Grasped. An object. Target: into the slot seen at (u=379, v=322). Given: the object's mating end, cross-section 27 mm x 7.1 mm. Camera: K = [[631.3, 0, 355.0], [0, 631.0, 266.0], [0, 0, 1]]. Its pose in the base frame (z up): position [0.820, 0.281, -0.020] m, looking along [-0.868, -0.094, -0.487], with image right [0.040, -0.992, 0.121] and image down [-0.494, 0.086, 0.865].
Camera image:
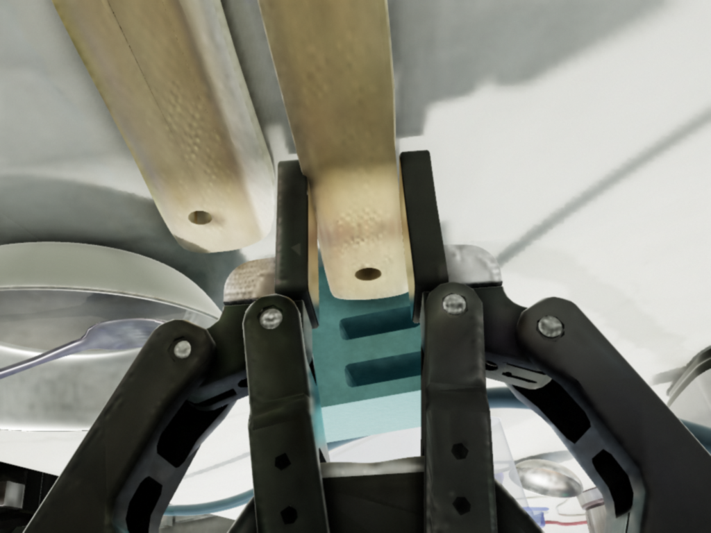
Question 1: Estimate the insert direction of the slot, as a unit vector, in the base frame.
[-0.98, -0.22, 0.00]
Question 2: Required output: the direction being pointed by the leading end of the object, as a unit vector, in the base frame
[-0.99, -0.13, 0.01]
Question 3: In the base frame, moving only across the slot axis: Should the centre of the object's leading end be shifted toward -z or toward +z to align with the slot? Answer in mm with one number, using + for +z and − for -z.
8.1
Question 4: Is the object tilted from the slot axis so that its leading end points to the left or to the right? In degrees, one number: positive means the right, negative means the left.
-5
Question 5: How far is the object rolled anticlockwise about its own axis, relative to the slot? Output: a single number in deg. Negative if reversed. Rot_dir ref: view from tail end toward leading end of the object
-4
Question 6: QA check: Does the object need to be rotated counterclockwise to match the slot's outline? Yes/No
Yes
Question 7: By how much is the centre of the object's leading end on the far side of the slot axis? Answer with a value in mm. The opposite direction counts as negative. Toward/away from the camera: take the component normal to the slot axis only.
8.0
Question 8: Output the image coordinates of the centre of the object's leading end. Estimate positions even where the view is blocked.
[373, 291]
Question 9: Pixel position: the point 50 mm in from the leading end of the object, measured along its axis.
[359, 208]
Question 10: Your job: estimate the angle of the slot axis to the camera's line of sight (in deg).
24°
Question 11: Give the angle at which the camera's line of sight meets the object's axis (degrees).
27°
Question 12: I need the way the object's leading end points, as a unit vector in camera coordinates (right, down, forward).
[0.09, 0.48, 0.87]
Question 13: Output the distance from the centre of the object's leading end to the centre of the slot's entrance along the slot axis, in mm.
7.7 mm
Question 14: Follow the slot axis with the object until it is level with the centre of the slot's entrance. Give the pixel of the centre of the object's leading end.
[376, 301]
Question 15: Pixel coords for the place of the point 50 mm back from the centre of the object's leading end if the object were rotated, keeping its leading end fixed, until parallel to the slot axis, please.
[343, 211]
